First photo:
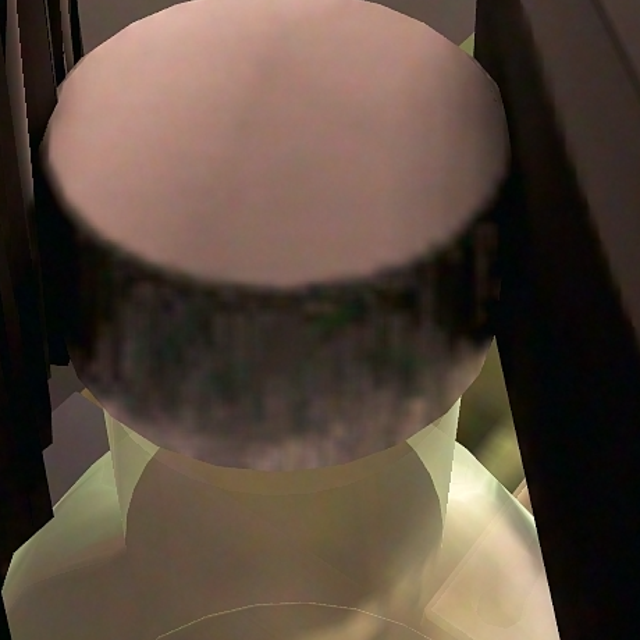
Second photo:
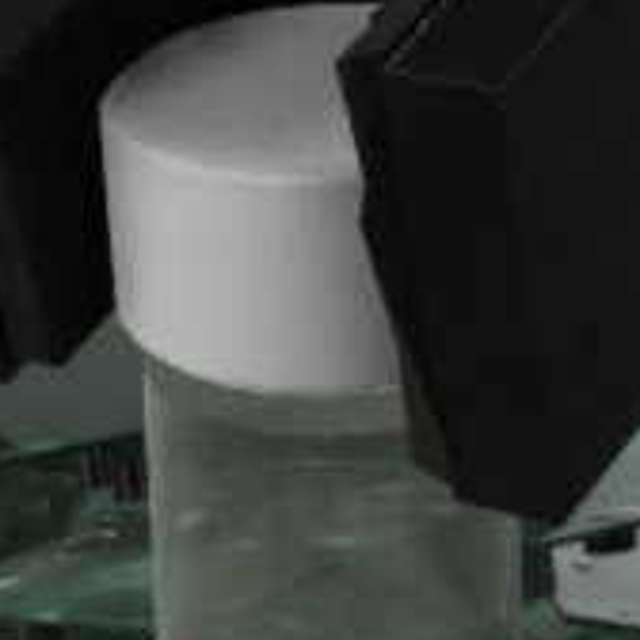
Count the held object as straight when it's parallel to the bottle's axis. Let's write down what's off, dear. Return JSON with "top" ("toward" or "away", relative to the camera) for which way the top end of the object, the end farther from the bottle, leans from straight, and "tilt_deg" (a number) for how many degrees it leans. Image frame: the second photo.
{"top": "toward", "tilt_deg": 2}
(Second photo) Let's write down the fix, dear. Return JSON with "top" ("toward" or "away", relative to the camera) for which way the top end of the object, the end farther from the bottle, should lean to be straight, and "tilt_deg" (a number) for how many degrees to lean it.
{"top": "away", "tilt_deg": 2}
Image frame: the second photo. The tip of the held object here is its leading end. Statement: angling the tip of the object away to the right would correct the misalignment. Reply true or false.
false
